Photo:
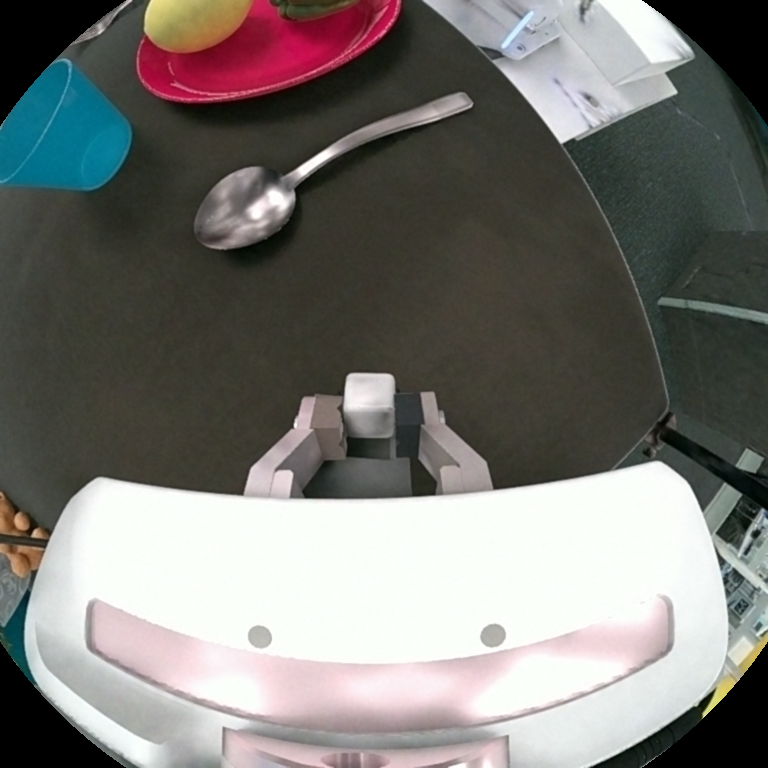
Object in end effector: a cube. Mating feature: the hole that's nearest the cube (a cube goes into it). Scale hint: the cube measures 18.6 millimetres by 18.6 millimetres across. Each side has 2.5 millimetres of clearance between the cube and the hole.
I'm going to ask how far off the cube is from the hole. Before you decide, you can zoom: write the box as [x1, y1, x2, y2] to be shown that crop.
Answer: [320, 370, 450, 500]
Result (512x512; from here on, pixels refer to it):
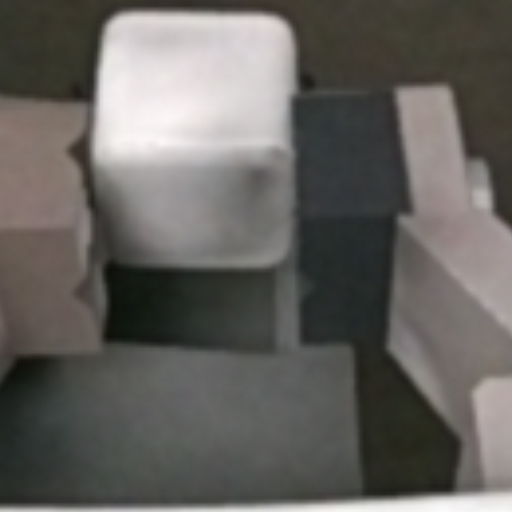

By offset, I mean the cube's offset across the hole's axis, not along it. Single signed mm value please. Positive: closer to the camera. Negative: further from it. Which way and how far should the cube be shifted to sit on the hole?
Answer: 1.6

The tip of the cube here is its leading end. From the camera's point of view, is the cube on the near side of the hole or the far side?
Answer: The far side.

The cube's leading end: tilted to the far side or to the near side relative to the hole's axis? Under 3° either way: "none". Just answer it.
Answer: none

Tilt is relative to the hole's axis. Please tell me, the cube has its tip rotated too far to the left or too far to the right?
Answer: Too far to the right.

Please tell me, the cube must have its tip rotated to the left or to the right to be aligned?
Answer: To the left.

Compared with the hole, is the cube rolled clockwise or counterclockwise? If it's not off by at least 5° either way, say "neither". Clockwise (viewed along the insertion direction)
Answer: neither

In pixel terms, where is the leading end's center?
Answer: (196, 200)

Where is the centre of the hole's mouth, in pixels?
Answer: (186, 252)

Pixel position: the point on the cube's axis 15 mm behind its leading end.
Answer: (197, 100)

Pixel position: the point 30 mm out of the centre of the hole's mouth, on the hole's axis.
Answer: (232, 63)

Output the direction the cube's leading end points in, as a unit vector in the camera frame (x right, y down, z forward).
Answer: [-0.04, 0.71, 0.71]

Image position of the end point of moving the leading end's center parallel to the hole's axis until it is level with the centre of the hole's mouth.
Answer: (186, 239)
